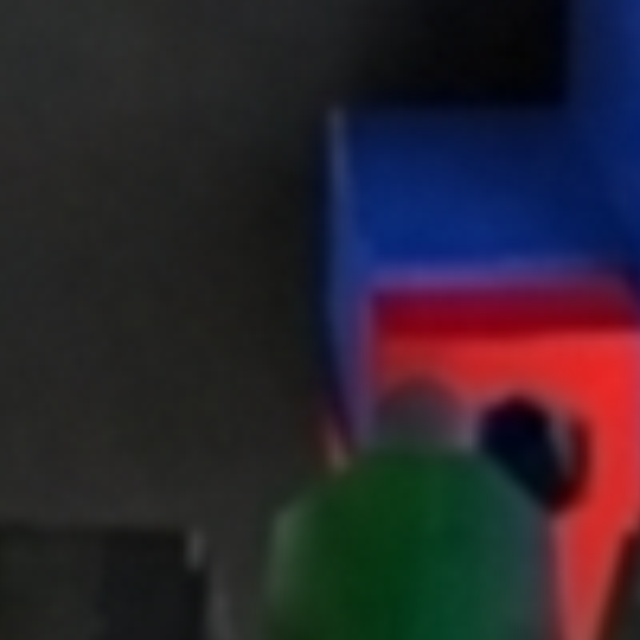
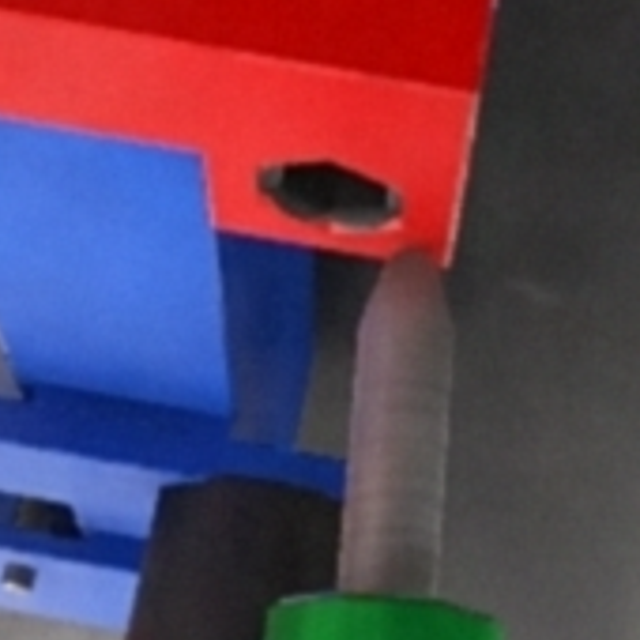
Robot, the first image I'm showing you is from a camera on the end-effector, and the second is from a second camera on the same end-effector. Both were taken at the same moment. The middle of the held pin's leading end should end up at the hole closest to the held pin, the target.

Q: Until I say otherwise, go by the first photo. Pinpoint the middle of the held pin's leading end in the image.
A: (422, 390)

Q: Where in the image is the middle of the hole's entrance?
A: (515, 461)

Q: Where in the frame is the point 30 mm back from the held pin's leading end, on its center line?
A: (415, 619)

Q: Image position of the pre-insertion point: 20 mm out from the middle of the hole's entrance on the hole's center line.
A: (562, 609)

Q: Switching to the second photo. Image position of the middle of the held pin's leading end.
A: (412, 254)

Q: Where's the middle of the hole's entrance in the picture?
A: (329, 198)

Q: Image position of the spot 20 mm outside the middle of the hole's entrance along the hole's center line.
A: (265, 500)

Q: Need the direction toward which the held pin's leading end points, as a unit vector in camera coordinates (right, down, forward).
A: [0.08, -0.94, 0.32]

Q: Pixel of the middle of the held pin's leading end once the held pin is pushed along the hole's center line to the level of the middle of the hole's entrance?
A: (413, 246)

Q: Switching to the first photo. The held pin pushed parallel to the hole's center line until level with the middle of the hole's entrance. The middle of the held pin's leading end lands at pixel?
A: (421, 387)

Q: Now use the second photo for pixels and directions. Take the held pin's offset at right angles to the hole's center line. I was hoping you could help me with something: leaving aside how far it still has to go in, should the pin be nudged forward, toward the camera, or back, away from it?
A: forward

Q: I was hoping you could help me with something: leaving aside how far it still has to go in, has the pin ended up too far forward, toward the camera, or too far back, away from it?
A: back

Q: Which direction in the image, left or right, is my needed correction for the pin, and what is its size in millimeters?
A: Left, 6 mm
